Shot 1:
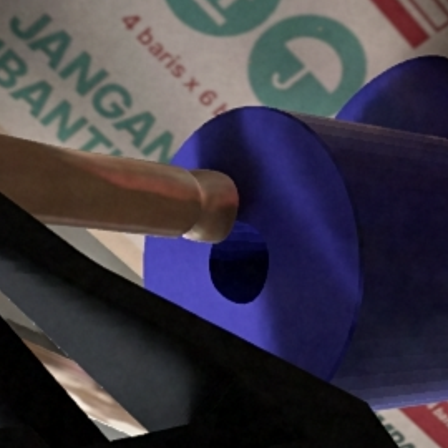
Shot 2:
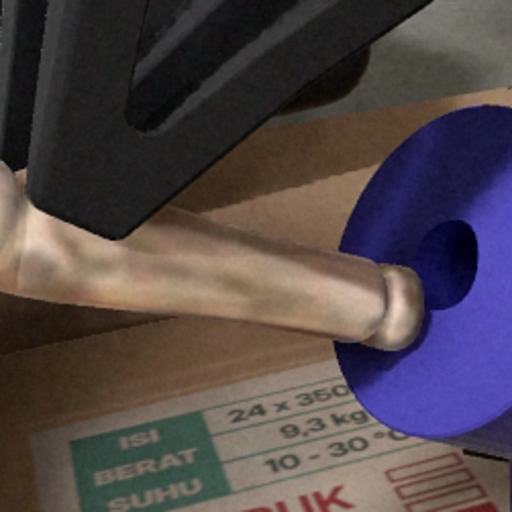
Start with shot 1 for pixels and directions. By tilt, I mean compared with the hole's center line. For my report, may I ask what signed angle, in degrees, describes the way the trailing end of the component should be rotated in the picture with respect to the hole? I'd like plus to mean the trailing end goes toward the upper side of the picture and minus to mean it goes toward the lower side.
-2.9°
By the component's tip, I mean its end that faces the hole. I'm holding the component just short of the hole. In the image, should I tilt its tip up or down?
Up
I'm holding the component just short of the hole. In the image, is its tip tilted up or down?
Down
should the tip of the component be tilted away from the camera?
yes
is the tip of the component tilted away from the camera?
no
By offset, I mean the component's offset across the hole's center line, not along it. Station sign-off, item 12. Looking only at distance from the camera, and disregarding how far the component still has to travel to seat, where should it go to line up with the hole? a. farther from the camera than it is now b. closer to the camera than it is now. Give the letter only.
b
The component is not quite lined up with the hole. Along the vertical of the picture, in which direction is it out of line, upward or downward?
Upward
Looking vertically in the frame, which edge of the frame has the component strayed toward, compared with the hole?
The top edge
